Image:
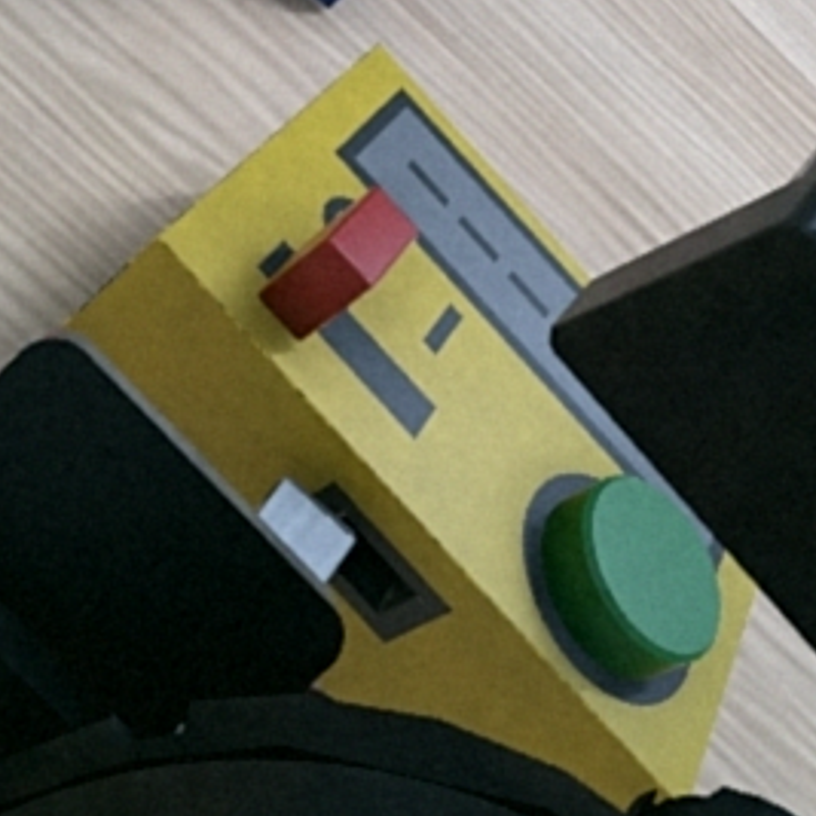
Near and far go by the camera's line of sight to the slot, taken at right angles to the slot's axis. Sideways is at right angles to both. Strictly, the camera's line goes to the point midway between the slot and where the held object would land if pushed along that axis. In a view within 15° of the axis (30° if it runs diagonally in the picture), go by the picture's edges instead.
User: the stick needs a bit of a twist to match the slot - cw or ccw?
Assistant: cw
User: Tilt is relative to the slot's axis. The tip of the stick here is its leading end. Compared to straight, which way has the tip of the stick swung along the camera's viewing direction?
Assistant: Toward the camera
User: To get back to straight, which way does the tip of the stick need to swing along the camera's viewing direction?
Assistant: Away from the camera
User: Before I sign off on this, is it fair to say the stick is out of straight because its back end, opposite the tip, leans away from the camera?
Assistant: Yes
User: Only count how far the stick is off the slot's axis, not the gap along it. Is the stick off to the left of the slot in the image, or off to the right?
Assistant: It's off to the left.
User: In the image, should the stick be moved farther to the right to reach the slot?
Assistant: Yes
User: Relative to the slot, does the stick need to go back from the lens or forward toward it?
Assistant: Back from the lens, 7.5 mm.
